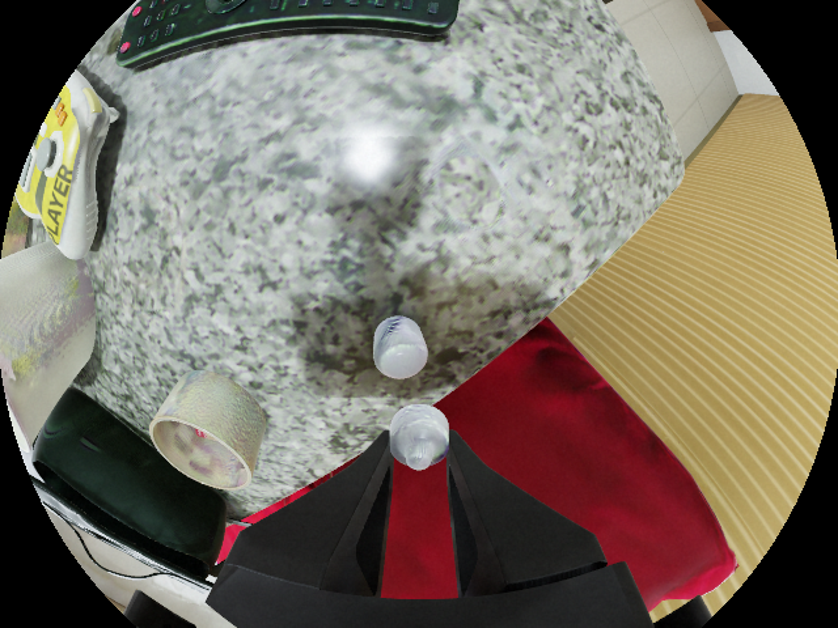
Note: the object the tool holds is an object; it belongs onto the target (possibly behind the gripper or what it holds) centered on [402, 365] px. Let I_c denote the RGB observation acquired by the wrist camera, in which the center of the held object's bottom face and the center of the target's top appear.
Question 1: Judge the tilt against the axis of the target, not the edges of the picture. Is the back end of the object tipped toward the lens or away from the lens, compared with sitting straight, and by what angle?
Toward the lens, 12°
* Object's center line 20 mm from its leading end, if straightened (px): (427, 467)
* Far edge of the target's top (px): (404, 378)
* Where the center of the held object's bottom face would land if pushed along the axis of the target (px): (407, 362)
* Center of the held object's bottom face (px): (419, 426)
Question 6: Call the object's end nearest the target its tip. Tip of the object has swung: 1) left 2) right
2
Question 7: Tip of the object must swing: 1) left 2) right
1
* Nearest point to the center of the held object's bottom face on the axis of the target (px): (413, 430)
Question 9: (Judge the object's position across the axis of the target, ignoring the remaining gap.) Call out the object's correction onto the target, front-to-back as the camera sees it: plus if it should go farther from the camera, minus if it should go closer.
+1.7 mm
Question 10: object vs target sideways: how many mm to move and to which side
2.8 mm, left
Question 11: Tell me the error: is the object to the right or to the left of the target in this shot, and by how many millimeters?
To the right, 2.8 millimeters
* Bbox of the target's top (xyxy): [385, 352, 418, 378]
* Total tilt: 14°
